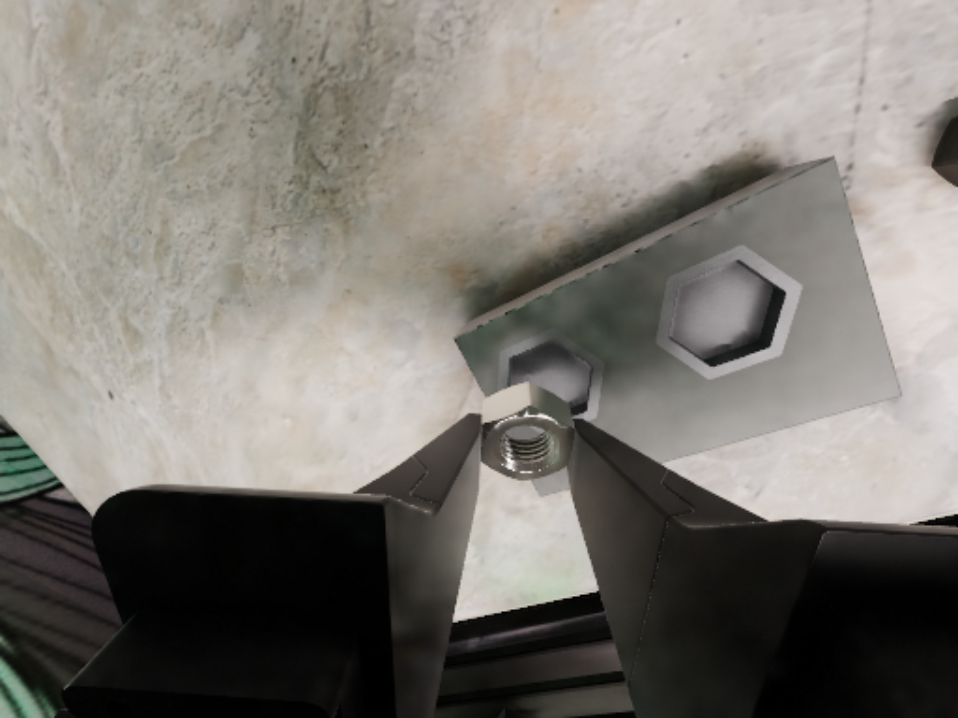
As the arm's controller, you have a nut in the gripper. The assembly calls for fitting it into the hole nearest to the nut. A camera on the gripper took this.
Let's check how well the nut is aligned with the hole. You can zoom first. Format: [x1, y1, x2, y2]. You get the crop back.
[450, 280, 680, 510]
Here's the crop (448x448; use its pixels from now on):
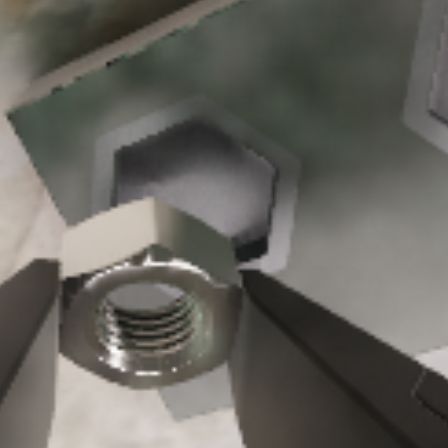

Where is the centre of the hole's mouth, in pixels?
[190, 203]

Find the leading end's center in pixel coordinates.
[143, 267]

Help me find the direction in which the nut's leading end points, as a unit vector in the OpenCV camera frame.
[0.05, -0.52, 0.85]

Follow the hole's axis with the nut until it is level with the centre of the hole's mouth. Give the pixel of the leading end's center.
[158, 204]

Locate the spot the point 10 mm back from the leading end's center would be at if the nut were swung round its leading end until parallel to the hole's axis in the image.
[134, 302]

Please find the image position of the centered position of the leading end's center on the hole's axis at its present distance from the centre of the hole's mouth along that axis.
[181, 267]

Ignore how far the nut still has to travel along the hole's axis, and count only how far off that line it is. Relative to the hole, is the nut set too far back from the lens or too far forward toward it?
Too far back from the lens, 1.3 mm.

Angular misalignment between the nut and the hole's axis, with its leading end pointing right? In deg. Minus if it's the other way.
-11

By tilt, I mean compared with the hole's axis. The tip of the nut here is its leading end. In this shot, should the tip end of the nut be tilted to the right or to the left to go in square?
It should be tilted to the right.

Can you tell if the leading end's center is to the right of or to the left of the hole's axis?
left

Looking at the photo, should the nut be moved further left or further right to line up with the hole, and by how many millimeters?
Further right, 5.4 mm

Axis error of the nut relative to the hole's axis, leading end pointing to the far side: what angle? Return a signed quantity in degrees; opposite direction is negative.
-10

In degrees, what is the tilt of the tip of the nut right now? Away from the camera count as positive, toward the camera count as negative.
-10°
